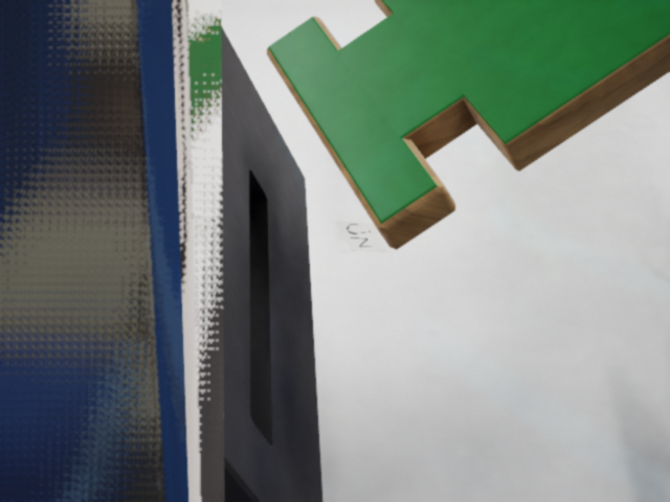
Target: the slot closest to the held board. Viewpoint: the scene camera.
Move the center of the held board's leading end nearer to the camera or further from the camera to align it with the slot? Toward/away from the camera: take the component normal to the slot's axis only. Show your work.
Leading end at (322, 141), slot at (259, 295)
Gap along the axis ≈ 26.1 mm
Pushed straight in, it lands at (202, 181)
Its miss has a component of 20.0 px nearer to the camera
Scale that way ≈ 1.43 px/mm
Offset = 20.0 / 1.43 = 14.0 mm
So: further

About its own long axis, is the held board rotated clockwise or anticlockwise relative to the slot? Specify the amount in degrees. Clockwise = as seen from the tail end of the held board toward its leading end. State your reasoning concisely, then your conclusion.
Across its leading end, its midline runs from (312, 127) to (331, 154)
Matched to the slot, that would run from (312, 127) to (331, 154)
So it's rolled about 0°
So: 0°

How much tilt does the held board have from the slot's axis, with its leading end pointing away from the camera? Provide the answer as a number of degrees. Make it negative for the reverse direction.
-9
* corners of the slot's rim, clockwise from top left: (249, 167), (267, 197), (272, 448), (250, 418)
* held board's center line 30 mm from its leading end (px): (449, 55)
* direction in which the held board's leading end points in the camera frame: [-0.83, 0.55, 0.06]
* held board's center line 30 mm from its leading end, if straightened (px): (467, 93)
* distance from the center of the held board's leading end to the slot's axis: 29.8 mm
